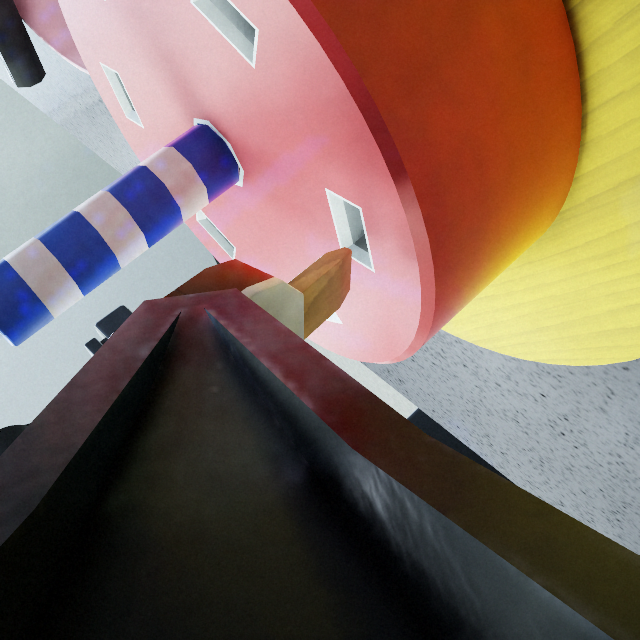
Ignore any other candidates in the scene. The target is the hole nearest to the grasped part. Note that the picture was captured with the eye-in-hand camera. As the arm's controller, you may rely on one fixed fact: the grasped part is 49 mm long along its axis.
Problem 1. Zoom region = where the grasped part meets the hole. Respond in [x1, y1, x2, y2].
[230, 130, 460, 360]
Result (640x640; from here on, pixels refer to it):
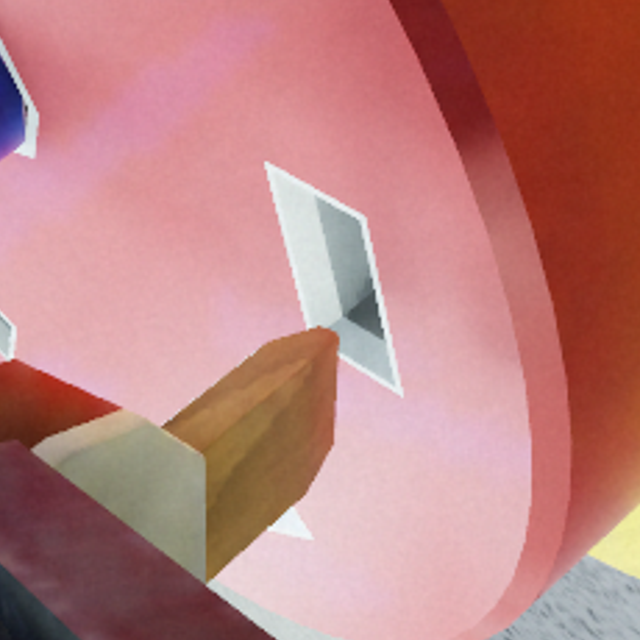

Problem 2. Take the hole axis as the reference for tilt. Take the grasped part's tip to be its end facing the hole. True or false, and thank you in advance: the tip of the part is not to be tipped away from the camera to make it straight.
True

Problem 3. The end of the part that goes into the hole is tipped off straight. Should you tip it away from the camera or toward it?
toward

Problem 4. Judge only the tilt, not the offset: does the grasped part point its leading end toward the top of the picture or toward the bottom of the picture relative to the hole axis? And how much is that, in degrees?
0 degrees

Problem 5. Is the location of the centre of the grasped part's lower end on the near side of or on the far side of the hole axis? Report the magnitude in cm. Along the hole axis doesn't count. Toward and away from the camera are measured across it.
0.44 cm to the near side

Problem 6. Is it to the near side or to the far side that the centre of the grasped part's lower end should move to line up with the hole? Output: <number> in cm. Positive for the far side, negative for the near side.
0.44

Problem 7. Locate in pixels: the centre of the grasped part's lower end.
(328, 384)

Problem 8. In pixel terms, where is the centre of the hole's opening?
(335, 281)

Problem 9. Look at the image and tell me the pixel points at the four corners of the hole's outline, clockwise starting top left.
(280, 182), (354, 223), (388, 376), (318, 333)

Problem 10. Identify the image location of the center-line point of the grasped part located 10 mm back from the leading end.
(216, 478)

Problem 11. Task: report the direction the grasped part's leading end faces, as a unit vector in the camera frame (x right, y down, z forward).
[0.58, -0.52, 0.62]

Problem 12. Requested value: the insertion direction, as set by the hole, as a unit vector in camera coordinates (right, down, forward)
[0.72, -0.61, 0.32]

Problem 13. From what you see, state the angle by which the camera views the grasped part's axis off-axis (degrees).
47

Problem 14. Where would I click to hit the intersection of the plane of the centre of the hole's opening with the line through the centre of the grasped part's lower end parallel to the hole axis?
(408, 317)

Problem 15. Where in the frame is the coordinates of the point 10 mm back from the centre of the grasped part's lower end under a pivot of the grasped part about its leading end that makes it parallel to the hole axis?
(190, 498)
